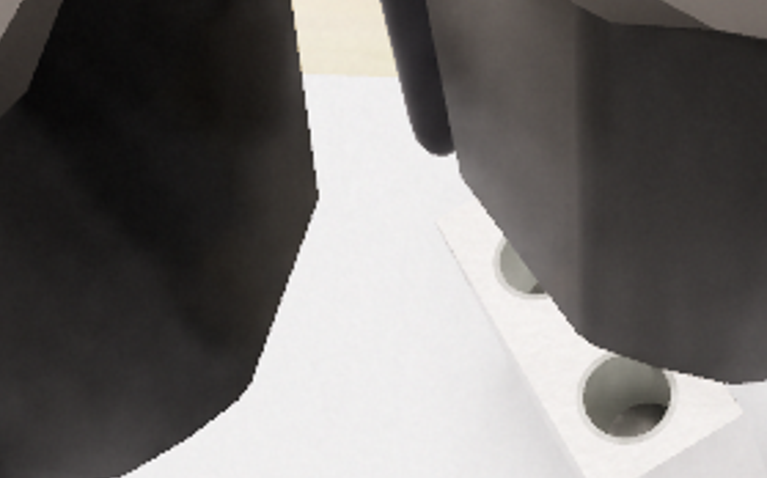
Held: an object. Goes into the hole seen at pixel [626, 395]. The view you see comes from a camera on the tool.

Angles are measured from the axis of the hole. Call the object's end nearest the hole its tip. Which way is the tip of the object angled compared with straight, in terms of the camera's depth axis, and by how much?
Away from the camera, 3°
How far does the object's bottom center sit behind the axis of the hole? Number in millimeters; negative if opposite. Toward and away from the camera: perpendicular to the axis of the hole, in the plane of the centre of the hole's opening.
15
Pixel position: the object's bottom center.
(443, 146)
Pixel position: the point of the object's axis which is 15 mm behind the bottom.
(426, 60)
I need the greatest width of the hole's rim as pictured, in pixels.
89 px
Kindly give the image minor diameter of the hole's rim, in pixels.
83 px
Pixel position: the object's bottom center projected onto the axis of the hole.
(550, 224)
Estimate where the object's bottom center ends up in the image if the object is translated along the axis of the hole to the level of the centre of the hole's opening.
(529, 317)
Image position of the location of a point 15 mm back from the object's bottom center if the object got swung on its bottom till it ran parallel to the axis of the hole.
(402, 63)
